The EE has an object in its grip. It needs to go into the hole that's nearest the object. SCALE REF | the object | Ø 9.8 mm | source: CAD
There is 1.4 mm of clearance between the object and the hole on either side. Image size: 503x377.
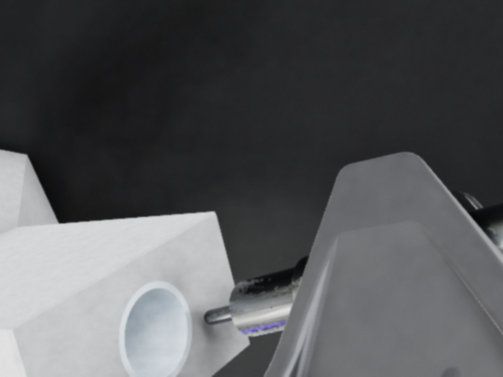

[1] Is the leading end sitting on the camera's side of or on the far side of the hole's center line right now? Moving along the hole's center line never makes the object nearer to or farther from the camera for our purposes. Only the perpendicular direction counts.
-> far side
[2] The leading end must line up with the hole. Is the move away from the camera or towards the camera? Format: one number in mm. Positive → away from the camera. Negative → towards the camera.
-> -9
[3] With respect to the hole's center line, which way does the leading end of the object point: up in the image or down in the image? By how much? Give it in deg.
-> 9° down
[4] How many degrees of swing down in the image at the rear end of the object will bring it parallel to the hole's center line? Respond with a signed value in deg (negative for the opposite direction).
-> 9
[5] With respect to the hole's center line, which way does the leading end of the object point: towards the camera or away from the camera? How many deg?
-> 8° away
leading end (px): (206, 318)
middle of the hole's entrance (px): (157, 333)
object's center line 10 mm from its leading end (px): (253, 307)
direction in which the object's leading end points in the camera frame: [-0.76, 0.31, 0.58]
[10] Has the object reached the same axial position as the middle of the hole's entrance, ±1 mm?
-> yes
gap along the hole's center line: 1 mm
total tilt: 12°
